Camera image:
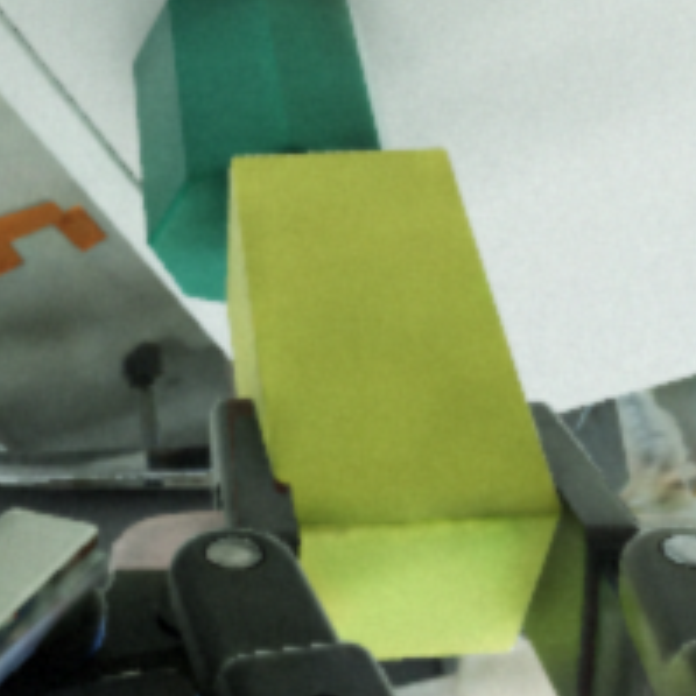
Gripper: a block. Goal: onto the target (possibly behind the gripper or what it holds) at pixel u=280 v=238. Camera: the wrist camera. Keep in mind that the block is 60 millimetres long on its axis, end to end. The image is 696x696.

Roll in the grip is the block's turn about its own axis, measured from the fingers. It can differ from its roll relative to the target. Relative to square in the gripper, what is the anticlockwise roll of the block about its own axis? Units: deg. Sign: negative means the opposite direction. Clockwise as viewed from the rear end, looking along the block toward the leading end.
1

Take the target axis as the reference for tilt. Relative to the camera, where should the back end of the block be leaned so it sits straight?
Away from the camera

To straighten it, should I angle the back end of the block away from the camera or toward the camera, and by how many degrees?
Away from the camera, 8 degrees

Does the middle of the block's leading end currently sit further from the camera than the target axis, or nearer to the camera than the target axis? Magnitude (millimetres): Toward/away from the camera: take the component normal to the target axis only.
Nearer, 5.8 mm

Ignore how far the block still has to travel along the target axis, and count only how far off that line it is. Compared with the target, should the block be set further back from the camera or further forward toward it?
Further back

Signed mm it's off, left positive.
-7.5 mm

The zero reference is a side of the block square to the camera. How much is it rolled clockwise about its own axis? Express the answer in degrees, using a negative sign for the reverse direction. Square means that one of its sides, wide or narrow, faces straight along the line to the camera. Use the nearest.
13
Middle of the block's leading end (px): (330, 228)
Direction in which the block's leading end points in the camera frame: [-0.05, -0.70, 0.71]
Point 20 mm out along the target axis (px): (298, 350)
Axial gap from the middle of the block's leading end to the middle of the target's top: 4.1 mm
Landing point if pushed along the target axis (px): (326, 206)
